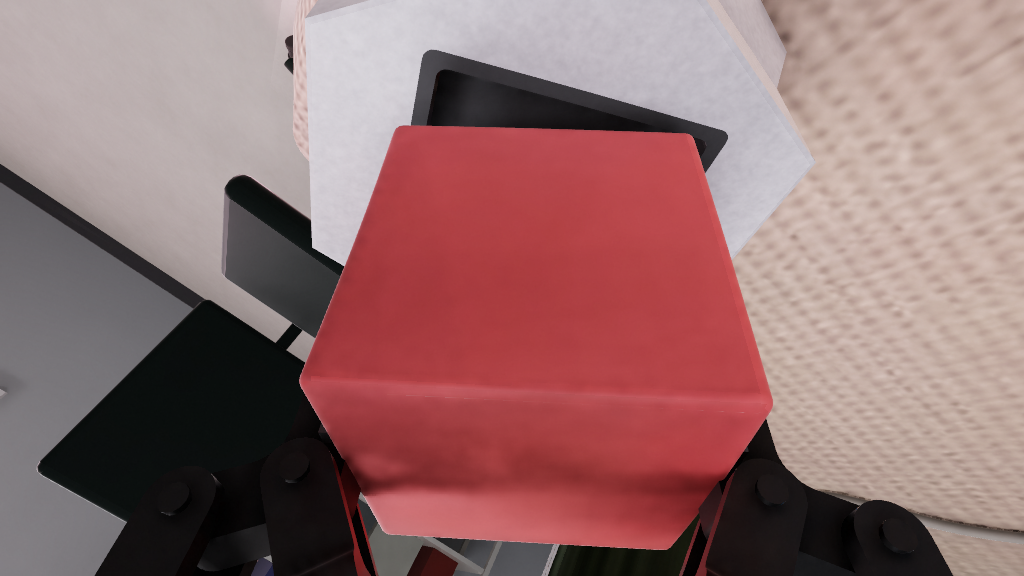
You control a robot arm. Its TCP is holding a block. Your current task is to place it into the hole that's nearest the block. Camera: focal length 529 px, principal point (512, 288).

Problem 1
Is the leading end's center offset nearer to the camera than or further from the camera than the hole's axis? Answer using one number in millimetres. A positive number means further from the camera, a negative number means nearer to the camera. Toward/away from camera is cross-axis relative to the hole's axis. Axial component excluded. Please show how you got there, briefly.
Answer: Leading end at (536, 237), hole at (536, 210)
Gap along the axis ≈ 18.4 mm
Pushed straight in, it lands at (537, 195)
Its miss has a component of 15.7 px nearer to the camera
Scale that way ≈ 2.49 px/mm
Offset = 15.7 / 2.49 = 6.3 mm
Final answer: -6.3
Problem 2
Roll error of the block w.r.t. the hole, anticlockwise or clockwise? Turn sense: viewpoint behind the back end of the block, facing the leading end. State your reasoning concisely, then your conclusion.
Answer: Across its leading end, its midline runs from (411, 232) to (662, 241)
Matched to the hole, that would run from (411, 207) to (651, 264)
So it's rolled about 15° anticlockwise
Final answer: anticlockwise
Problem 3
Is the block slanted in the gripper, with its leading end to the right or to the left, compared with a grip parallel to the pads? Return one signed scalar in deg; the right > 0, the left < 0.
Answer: 0
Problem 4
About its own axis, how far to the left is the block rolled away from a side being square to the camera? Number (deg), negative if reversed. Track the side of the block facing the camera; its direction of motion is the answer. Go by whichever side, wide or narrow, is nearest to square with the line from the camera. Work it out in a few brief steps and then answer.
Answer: Across its leading end, its midline runs from (411, 232) to (662, 241)
Square to the camera, that would run from (412, 233) to (662, 240)
So it's rolled about 1° to the right
Final answer: -1
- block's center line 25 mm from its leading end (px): (533, 304)
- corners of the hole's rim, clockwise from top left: (435, 64), (710, 141), (602, 306), (402, 264)
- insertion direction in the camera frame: [0.05, -0.76, 0.65]
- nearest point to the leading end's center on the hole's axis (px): (534, 252)
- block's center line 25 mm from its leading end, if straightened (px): (533, 305)
